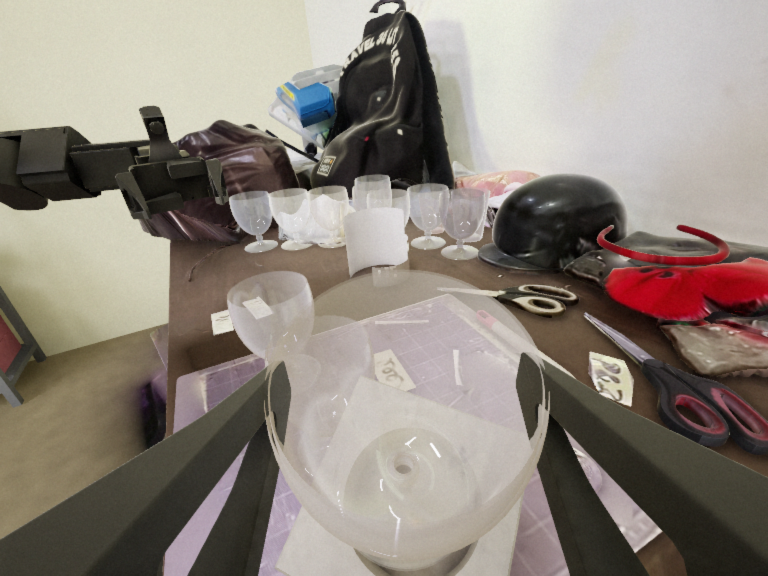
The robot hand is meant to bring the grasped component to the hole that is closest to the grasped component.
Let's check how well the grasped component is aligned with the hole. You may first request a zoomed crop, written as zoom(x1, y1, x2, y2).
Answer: zoom(170, 206, 540, 576)
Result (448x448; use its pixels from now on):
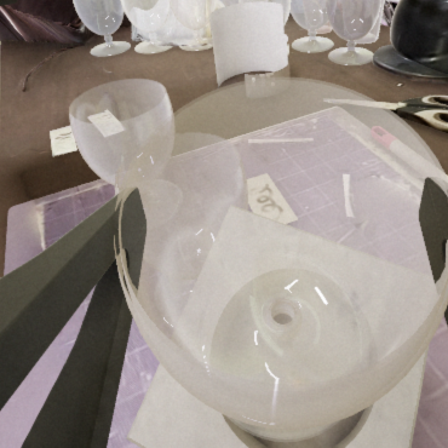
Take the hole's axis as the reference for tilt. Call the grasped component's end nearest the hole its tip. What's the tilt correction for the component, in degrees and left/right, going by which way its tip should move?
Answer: 5° right
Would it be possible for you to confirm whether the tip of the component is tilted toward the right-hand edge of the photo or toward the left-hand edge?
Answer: It is tilted toward the left-hand edge.
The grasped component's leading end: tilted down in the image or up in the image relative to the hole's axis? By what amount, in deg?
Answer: down, 9 degrees
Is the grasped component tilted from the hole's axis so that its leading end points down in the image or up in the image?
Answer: down
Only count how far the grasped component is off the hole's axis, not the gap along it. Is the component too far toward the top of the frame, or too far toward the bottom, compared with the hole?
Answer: Too far toward the top
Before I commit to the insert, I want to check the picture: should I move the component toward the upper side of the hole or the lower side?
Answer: Move it toward the lower side in the picture.
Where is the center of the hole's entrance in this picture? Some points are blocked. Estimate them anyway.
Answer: (292, 356)
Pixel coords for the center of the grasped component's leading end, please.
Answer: (282, 334)
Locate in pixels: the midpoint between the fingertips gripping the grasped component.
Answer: (280, 200)
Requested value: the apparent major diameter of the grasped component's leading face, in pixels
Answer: 191 px
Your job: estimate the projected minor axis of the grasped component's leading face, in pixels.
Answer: 171 px
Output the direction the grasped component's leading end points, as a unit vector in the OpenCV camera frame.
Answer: [0.04, 0.68, 0.73]
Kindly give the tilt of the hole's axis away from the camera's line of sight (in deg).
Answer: 5 degrees
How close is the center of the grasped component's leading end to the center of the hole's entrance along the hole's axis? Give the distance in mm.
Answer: Unclear when looking along the axis: roughly 0 to 22 mm. A look from the side would settle it.
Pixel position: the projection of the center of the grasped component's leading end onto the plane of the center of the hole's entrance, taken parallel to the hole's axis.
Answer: (284, 337)
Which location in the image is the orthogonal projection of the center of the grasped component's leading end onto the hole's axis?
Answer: (290, 354)
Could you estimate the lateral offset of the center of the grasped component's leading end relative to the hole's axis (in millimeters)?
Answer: 7.3 mm
